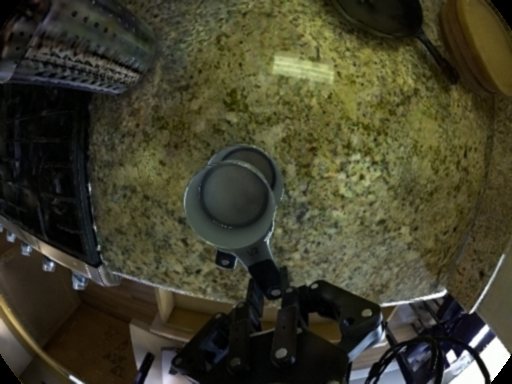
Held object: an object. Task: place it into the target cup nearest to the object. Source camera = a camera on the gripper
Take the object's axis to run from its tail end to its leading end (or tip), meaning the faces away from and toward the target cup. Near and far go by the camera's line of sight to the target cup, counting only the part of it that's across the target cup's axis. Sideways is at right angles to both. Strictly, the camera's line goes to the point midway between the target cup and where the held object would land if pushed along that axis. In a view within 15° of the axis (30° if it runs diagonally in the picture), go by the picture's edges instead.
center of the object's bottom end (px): x=233, y=195
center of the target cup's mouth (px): x=241, y=186
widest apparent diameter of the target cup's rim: 80 px
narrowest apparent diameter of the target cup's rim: 77 px
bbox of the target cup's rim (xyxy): [202, 145, 282, 223]
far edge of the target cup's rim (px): x=226, y=220
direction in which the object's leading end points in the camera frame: [0.02, -0.27, 0.96]
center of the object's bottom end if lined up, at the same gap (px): x=238, y=193
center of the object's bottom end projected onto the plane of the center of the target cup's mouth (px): x=236, y=188
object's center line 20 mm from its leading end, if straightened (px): x=229, y=202
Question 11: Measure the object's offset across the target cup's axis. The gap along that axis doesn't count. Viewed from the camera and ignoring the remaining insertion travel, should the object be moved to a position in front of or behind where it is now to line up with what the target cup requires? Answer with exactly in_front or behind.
in_front
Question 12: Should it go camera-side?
Yes.
